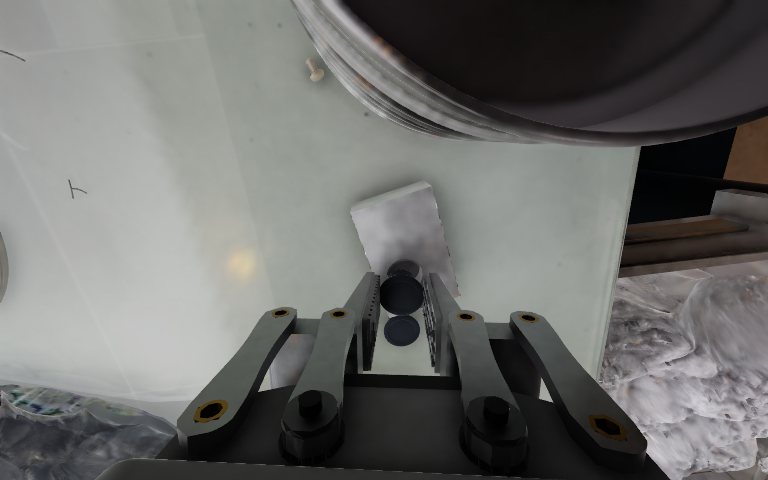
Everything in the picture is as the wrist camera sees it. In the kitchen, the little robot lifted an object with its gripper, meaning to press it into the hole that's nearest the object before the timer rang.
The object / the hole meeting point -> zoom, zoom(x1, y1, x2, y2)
zoom(340, 230, 440, 330)
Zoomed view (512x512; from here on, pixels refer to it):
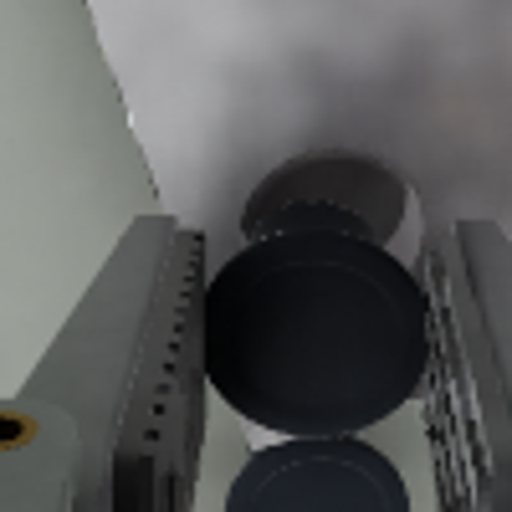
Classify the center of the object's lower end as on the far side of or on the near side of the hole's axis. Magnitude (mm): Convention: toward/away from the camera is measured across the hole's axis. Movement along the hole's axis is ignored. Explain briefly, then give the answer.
Leading end at (313,262), hole at (331,232)
Gap along the axis ≈ 3.2 mm
Pushed straight in, it lands at (310,249)
Its miss has a component of 11.0 px to the far side
Scale that way ≈ 7.66 px/mm
Offset = 11.0 / 7.66 = 1.4 mm
=> Far side, 1.4 mm
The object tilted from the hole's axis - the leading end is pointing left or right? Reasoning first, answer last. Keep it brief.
Leading end at (313,262)
10 mm back along its center line: (313,307)
If it were straight, that would be at (323,304)
The difference has a component of 10.5 px left
At about 9.17 px/mm, that's 10.5 / 9.17 = 1.1 mm
Its rear end leans asin(1.1 / 10) = 6° that way, so its leading end points right
=> Right
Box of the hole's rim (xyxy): [240, 148, 422, 313]
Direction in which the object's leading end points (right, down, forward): [0.05, -0.36, 0.93]
